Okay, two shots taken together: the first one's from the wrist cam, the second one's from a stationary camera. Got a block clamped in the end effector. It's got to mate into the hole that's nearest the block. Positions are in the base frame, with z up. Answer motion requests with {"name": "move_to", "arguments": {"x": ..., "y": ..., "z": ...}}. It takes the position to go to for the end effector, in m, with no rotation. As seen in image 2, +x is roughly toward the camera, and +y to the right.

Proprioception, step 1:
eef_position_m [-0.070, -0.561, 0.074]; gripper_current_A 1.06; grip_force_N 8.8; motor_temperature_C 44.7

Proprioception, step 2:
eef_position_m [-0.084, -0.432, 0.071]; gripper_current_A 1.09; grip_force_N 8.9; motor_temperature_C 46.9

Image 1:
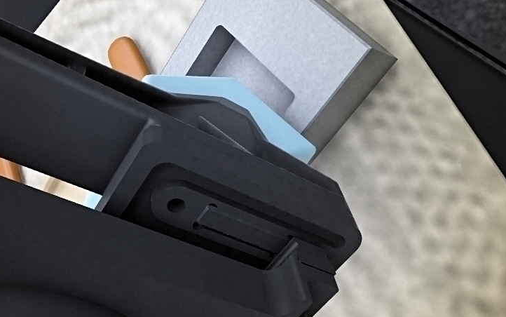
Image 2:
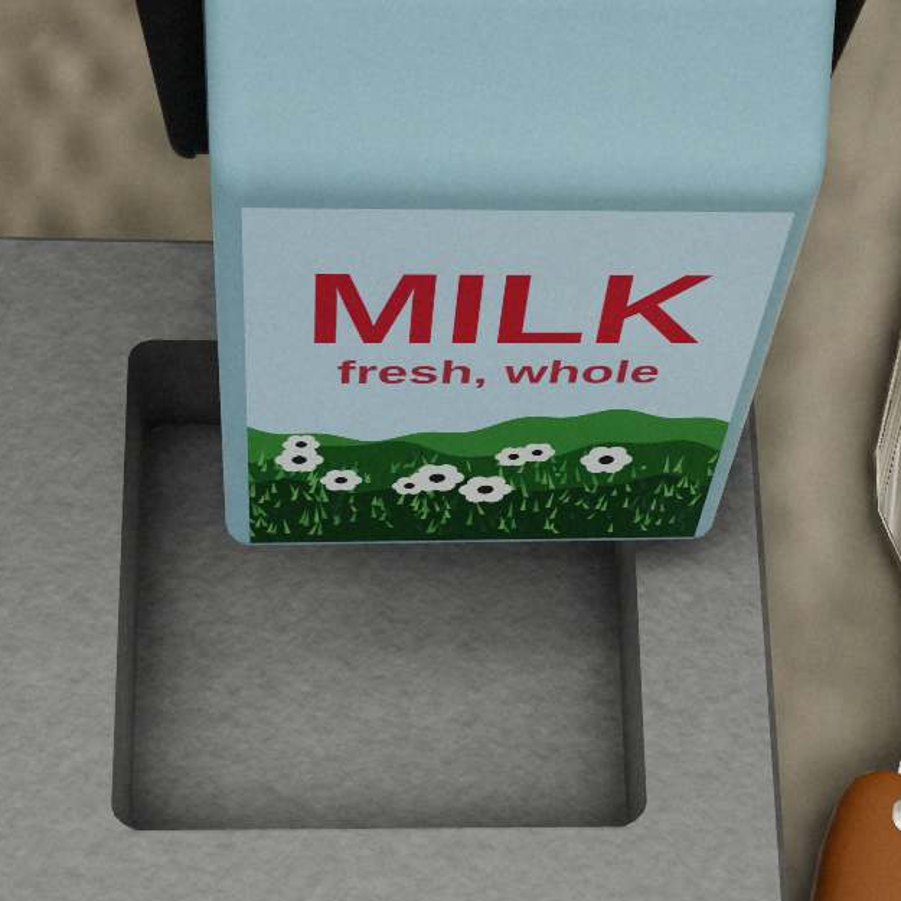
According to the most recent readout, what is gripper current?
1.09 A
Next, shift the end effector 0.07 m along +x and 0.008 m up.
{"name": "move_to", "arguments": {"x": -0.014, "y": -0.432, "z": 0.079}}
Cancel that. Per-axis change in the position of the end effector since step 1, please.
[-0.014, 0.129, -0.003]
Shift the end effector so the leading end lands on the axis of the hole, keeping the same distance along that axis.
{"name": "move_to", "arguments": {"x": -0.060, "y": -0.443, "z": 0.071}}
